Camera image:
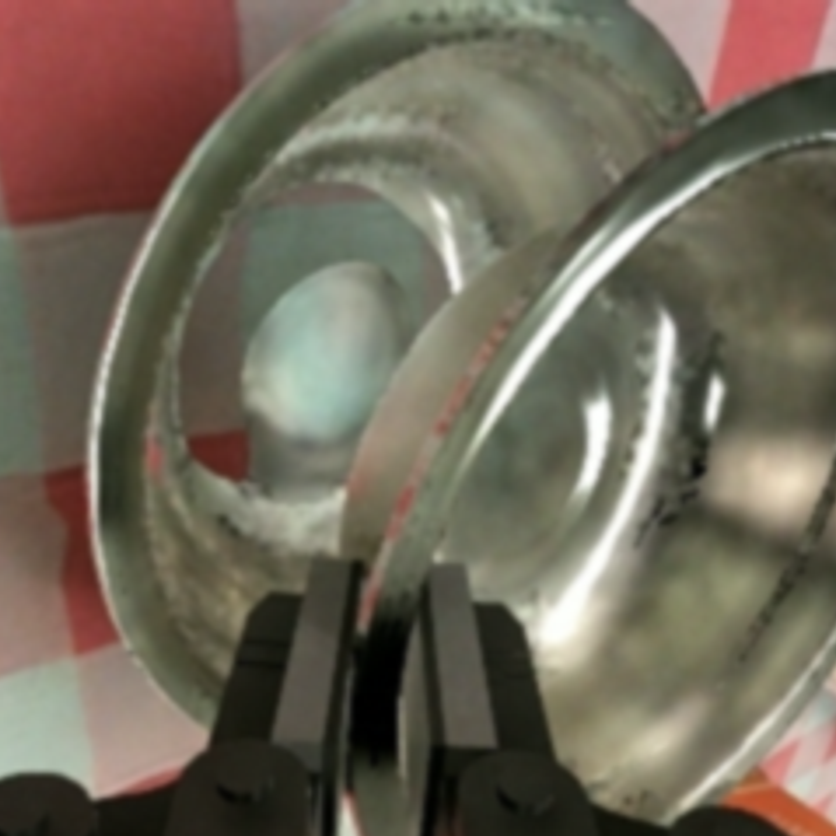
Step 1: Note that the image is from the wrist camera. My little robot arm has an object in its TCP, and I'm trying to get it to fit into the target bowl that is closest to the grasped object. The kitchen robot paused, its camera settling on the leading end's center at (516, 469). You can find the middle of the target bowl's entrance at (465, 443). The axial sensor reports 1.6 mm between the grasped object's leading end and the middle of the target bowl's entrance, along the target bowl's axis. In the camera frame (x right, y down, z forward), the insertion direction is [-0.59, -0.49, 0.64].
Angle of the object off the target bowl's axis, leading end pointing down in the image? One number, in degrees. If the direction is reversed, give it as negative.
0
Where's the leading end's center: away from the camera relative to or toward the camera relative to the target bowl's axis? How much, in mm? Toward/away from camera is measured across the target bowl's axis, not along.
Away, 14 mm
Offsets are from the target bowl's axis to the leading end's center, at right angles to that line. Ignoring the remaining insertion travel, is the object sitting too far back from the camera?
Yes.
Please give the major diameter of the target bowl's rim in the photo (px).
742 px
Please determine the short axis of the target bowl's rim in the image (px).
504 px
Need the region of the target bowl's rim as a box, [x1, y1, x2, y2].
[143, 34, 701, 736]
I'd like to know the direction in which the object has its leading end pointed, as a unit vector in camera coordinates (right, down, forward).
[-0.59, -0.48, 0.65]
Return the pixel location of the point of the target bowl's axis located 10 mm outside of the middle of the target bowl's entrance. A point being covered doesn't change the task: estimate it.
(504, 465)
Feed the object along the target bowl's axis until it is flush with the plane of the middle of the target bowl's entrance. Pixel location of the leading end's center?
(510, 466)
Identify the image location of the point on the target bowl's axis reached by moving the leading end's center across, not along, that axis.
(471, 446)
